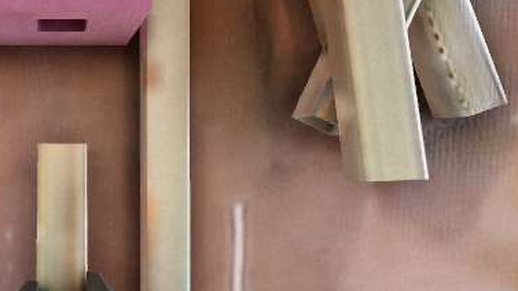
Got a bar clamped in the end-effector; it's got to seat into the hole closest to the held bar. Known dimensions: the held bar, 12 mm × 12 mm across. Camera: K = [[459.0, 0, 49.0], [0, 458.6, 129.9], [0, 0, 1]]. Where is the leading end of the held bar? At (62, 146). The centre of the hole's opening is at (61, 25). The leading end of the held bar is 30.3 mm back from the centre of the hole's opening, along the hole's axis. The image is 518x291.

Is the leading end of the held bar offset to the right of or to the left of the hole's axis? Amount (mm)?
0.5 mm right

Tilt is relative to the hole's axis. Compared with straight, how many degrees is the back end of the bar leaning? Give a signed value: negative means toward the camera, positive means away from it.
-8°
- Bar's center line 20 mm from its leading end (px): (62, 226)
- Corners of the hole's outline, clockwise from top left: (34, 19), (88, 19), (85, 31), (37, 31)
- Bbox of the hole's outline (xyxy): [34, 19, 88, 31]
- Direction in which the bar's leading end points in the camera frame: [0.01, -0.99, 0.15]
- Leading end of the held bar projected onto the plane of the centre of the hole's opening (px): (63, 27)
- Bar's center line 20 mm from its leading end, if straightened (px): (62, 225)
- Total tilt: 8°
